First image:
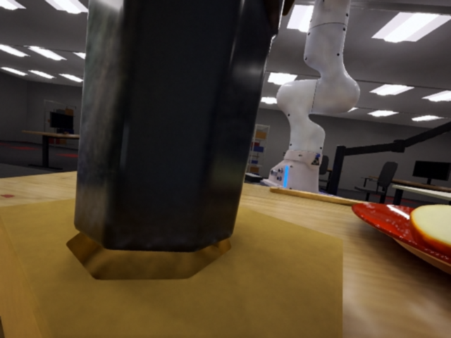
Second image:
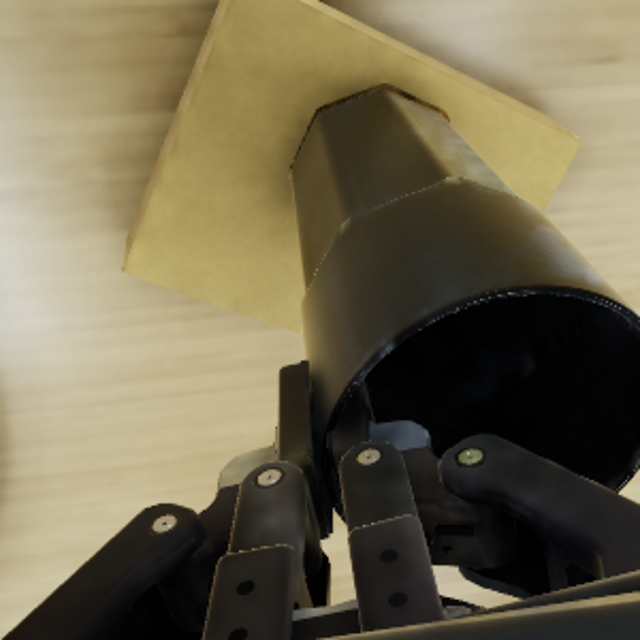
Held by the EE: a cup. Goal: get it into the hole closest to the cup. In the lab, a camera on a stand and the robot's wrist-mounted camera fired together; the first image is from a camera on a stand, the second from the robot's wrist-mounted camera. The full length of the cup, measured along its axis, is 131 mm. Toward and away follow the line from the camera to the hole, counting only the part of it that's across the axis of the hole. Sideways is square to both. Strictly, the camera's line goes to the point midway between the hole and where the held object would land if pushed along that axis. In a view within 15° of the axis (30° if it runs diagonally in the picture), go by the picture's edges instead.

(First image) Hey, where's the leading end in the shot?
[163, 225]
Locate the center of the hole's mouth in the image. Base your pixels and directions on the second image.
[378, 174]
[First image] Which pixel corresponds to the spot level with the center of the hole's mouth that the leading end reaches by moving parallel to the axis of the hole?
[162, 235]
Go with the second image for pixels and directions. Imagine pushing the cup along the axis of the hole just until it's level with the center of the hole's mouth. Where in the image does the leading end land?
[371, 165]
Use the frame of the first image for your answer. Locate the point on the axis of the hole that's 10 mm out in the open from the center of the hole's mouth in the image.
[163, 207]
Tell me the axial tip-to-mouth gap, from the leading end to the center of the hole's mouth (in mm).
4.3 mm
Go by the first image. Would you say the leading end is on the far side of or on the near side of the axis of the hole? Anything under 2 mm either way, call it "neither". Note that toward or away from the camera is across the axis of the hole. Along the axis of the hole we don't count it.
Near side
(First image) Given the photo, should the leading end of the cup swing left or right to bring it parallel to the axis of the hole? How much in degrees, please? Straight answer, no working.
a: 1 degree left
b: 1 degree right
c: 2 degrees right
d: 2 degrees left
c
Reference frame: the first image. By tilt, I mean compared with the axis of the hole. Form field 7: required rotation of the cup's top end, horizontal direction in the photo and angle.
Left, 2°
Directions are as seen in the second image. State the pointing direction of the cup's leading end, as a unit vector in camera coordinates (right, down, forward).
[-0.24, -0.58, 0.78]
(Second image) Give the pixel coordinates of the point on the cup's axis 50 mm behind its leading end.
[411, 246]
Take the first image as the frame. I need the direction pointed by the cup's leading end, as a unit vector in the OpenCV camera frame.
[-0.13, 0.99, -0.05]
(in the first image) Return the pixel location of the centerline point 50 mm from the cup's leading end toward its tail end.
[181, 101]
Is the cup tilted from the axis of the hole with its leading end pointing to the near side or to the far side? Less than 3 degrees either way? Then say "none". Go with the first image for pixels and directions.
Near side
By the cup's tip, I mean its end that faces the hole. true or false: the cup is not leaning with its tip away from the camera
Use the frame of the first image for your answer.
true
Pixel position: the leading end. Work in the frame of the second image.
[374, 169]
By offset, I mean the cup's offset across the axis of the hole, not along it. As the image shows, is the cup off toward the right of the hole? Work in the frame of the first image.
Yes
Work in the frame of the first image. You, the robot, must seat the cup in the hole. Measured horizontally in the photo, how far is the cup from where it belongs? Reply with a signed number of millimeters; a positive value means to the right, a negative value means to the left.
+0.7 mm
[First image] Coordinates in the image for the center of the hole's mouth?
[161, 231]
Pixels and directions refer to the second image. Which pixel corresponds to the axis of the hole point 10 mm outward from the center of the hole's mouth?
[384, 184]
